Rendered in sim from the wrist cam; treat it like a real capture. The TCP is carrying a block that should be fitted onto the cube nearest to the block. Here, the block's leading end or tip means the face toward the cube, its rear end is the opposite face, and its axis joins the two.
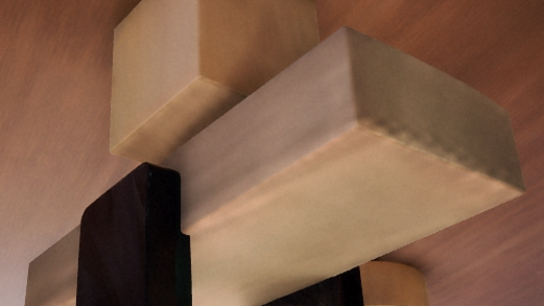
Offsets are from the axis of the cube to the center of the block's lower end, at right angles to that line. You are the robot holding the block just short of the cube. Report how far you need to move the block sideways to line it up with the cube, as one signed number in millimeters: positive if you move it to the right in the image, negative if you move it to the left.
-1 mm
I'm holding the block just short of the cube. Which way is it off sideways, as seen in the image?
Right.
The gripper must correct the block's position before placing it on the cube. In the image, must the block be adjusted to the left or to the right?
To the left
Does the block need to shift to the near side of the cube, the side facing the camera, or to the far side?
far
